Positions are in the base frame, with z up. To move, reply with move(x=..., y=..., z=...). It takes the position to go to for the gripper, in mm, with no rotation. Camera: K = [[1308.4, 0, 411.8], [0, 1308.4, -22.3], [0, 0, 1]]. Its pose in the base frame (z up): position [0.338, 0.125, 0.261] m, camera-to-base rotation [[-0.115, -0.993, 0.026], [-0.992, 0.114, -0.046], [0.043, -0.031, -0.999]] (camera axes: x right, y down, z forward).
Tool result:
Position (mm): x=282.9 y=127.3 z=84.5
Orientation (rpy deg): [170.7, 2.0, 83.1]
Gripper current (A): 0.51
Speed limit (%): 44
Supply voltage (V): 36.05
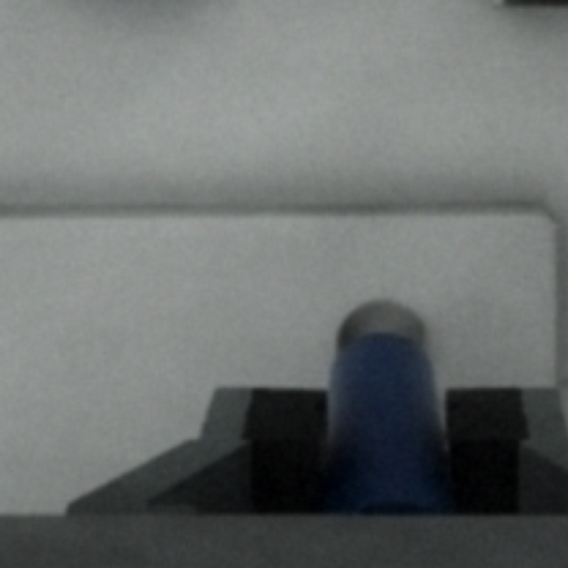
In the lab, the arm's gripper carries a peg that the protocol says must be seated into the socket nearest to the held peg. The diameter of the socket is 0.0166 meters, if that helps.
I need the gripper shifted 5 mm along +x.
move(x=287.9, y=127.3, z=84.5)
